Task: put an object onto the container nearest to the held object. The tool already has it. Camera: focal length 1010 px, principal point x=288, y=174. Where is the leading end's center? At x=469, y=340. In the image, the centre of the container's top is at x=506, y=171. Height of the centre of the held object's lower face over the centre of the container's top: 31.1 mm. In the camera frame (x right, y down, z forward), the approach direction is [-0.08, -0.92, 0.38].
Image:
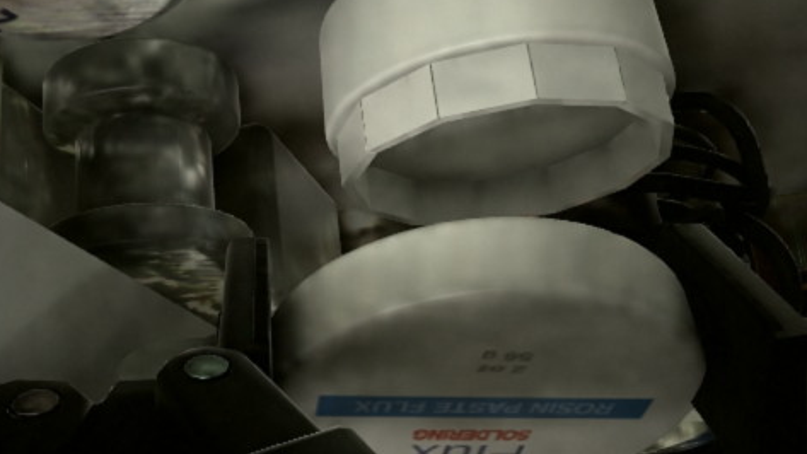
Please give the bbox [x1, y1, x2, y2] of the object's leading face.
[262, 212, 684, 433]
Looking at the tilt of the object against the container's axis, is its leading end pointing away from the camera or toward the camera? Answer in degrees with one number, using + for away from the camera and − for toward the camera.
18.6
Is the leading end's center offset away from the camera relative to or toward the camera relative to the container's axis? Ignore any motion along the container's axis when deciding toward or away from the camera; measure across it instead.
Toward
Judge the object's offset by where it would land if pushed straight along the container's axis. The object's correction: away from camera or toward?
Away from the camera.
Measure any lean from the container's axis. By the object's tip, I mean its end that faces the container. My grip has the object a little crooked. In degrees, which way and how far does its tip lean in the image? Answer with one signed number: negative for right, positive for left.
1.6°
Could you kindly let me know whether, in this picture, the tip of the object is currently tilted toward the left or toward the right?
The tip is tilted toward the left.
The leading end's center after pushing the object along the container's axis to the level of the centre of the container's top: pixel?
x=441, y=154
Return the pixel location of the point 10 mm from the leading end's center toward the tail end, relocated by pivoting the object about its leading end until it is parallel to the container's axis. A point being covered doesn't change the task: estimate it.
x=479, y=405
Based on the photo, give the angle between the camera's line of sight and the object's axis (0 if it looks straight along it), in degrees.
59.7°
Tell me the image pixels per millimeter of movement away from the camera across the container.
2.0
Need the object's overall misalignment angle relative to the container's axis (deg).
18.6°
